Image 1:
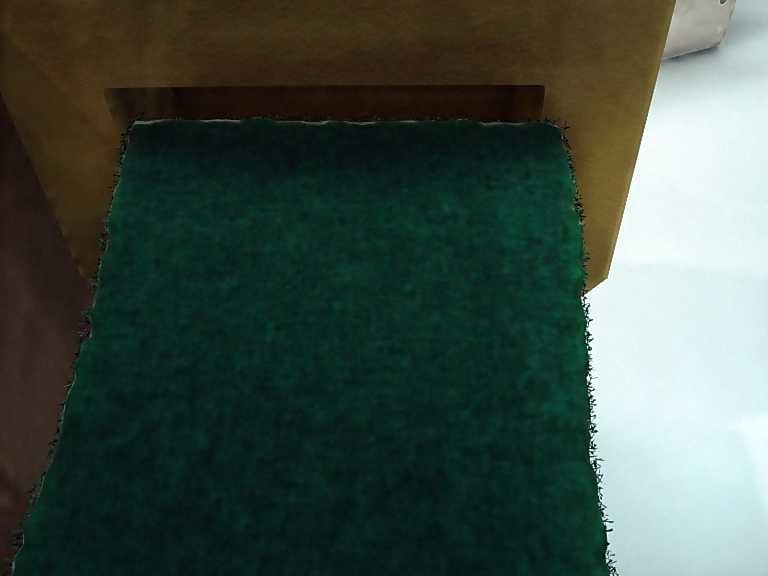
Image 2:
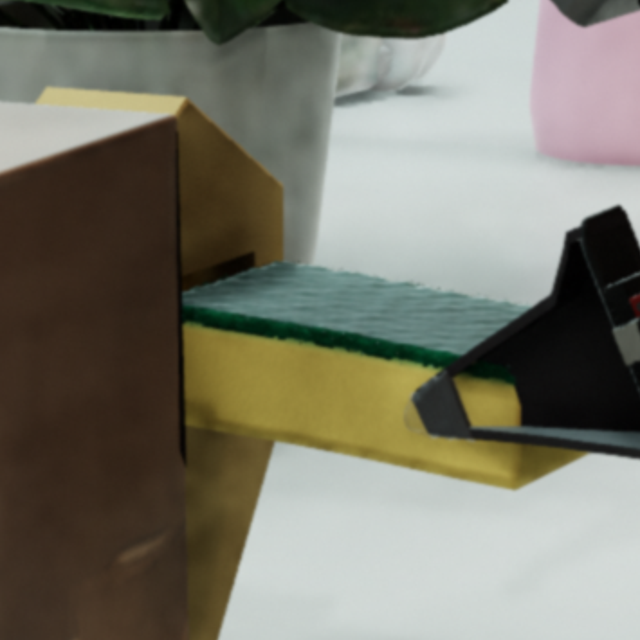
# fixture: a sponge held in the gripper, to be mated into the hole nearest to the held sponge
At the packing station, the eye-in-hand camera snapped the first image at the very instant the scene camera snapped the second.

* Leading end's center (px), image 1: (350, 176)
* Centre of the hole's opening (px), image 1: (328, 161)
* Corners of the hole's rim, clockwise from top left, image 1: (101, 86), (544, 83), (525, 227), (148, 227)
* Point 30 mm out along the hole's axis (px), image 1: (314, 292)
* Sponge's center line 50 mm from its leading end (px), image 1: (330, 443)
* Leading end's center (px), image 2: (210, 333)
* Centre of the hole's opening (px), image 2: (190, 334)
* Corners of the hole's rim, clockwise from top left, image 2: (121, 298), (254, 250), (255, 369), (122, 424)
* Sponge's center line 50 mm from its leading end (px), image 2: (387, 366)
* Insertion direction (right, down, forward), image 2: [-0.88, -0.07, 0.47]
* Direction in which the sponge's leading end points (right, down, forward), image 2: [-0.88, -0.14, 0.45]
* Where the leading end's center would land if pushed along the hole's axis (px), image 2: (197, 332)
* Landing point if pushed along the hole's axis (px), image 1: (351, 162)
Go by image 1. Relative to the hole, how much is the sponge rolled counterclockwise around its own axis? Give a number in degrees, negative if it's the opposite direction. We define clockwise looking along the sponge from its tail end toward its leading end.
-0.8
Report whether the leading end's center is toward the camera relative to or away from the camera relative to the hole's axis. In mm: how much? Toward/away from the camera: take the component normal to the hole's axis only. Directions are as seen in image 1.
Toward, 1 mm
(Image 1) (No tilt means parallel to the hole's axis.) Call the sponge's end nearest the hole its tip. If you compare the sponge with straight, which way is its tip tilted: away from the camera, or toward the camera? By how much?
Toward the camera, 4.3 degrees
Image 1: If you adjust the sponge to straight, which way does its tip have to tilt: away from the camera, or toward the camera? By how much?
Away from the camera, 4.3 degrees
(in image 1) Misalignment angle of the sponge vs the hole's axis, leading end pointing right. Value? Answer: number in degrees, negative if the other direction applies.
-0.6
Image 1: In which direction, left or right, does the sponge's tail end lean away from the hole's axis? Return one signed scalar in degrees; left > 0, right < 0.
-0.6
